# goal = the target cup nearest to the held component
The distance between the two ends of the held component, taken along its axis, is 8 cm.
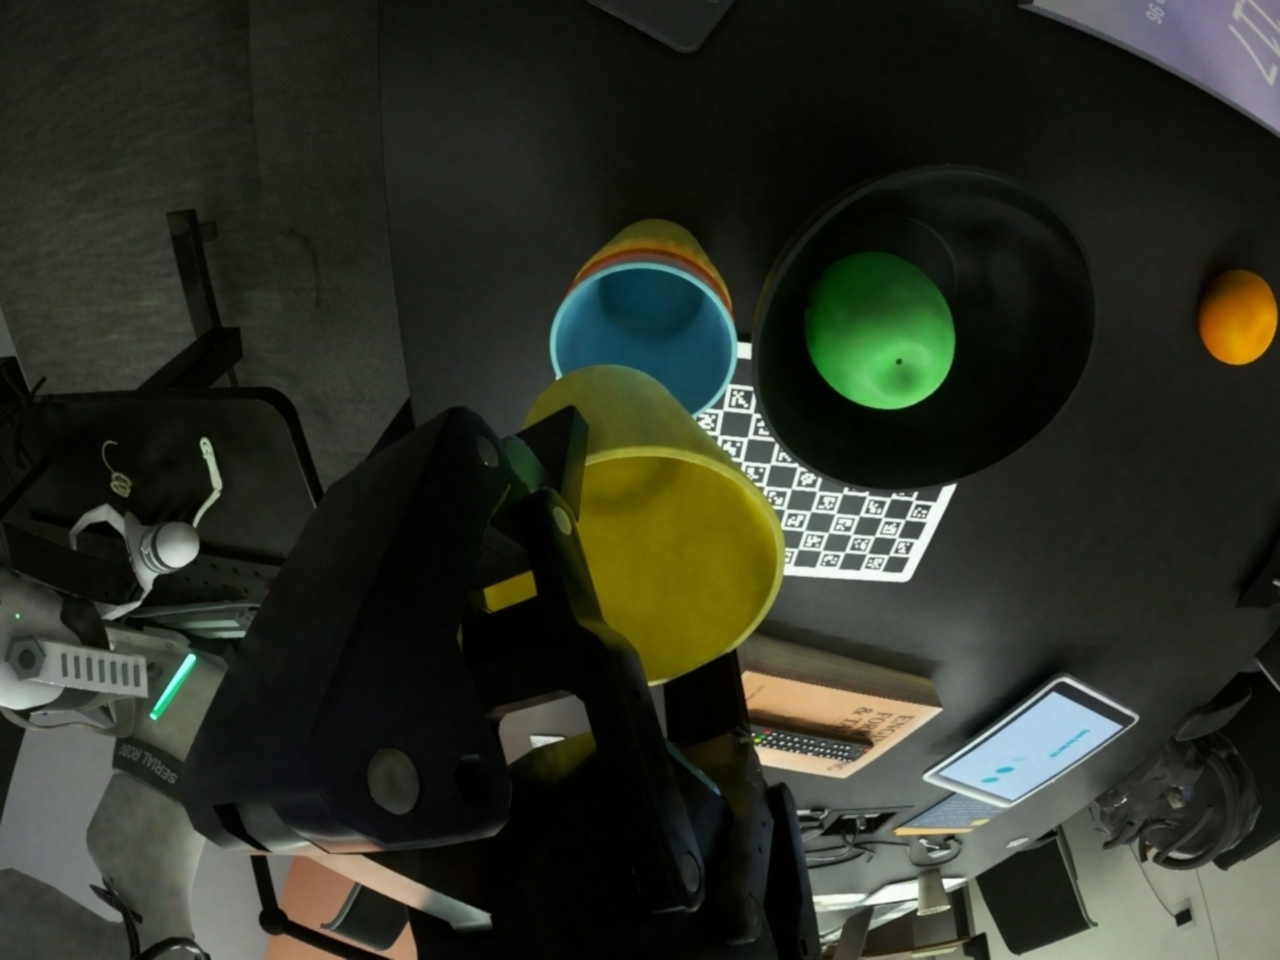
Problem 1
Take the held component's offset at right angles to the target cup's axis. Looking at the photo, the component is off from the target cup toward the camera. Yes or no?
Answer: No
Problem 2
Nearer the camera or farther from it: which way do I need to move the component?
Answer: Nearer the camera.
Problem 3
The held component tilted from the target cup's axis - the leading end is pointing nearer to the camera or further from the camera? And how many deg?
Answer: Further, 9°
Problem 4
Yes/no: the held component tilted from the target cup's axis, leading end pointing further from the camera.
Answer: Yes
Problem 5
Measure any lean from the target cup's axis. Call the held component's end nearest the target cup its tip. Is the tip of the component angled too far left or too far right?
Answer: Too far left
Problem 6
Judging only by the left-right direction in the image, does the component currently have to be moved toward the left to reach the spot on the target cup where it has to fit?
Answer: No
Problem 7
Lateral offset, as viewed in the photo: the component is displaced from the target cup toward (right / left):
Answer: Left
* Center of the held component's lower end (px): [603, 439]
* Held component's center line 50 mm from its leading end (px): [619, 518]
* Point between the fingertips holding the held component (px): [630, 529]
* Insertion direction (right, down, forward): [0.06, -0.62, 0.78]
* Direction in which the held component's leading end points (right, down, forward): [-0.14, -0.51, 0.85]
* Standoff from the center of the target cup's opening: 47.6 mm
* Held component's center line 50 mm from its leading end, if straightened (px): [585, 536]
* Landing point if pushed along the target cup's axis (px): [616, 376]
